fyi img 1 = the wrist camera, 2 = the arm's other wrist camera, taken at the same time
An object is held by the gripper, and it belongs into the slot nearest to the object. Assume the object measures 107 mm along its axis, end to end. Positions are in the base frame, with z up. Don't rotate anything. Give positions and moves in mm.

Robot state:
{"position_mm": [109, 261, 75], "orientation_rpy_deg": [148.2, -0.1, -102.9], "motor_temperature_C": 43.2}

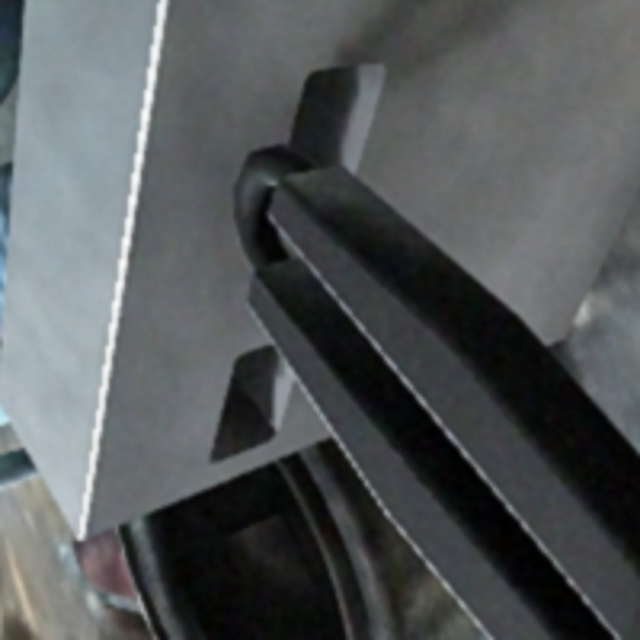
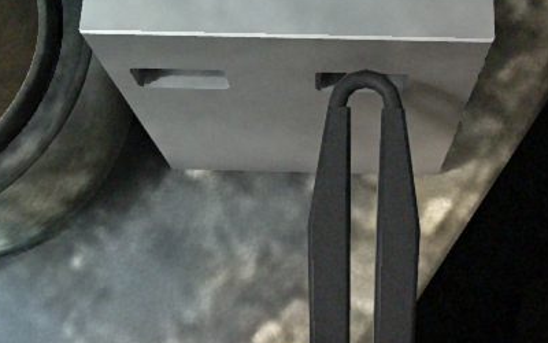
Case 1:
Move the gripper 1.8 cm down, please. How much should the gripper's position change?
[0, 0, -18]
